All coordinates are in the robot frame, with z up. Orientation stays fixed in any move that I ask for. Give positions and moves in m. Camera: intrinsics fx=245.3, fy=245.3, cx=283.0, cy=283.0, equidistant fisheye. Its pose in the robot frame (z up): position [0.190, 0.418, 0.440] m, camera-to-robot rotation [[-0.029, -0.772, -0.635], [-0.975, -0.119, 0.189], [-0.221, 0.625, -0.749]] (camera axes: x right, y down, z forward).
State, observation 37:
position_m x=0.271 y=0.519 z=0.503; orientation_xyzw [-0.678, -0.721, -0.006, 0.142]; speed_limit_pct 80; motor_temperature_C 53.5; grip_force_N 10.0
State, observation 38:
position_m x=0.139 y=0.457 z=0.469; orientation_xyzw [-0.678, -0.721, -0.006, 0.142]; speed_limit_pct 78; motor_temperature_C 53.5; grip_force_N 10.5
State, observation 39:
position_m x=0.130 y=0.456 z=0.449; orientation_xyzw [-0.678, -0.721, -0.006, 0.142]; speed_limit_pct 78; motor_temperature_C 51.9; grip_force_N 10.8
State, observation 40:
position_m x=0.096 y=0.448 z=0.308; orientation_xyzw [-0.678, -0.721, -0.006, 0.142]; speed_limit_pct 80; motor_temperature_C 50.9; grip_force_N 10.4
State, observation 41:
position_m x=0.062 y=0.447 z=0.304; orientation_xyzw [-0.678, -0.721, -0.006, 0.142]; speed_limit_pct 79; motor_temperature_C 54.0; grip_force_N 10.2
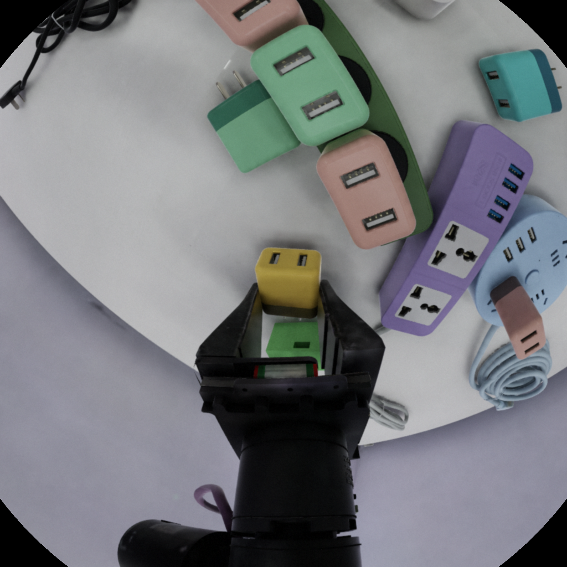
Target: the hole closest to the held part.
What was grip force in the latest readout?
10.2 N
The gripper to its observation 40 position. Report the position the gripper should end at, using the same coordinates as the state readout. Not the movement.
x=0.096 y=0.448 z=0.308
